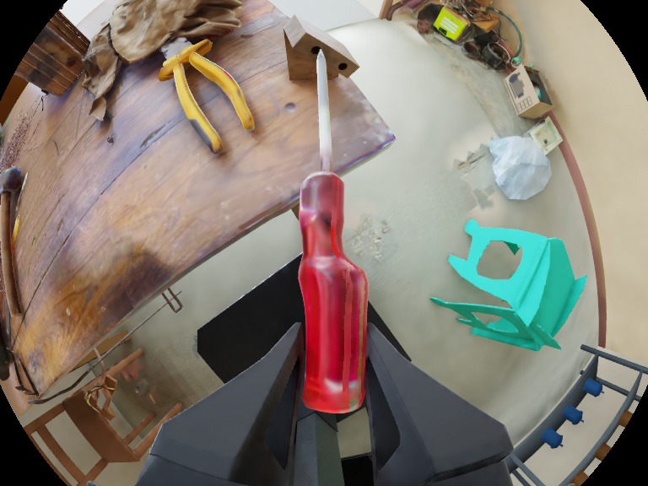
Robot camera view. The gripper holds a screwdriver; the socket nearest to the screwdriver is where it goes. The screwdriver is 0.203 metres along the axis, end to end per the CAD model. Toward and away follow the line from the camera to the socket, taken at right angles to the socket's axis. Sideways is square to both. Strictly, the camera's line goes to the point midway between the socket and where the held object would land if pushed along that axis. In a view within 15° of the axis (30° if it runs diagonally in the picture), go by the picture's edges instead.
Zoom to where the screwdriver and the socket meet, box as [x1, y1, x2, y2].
[280, 0, 380, 100]
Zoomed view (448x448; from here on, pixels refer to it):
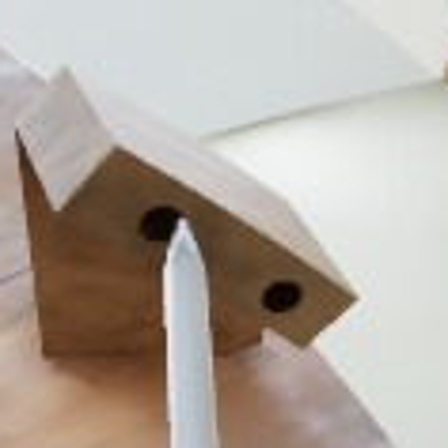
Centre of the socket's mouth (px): (161, 224)
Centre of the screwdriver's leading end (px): (182, 224)
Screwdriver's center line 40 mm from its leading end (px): (186, 402)
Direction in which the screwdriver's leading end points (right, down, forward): [-0.02, -0.99, 0.15]
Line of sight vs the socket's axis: 32 degrees
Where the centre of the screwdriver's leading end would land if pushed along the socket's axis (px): (179, 219)
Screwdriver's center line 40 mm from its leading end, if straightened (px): (266, 369)
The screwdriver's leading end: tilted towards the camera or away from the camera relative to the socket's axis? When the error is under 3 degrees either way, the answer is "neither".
neither
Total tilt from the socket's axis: 16 degrees
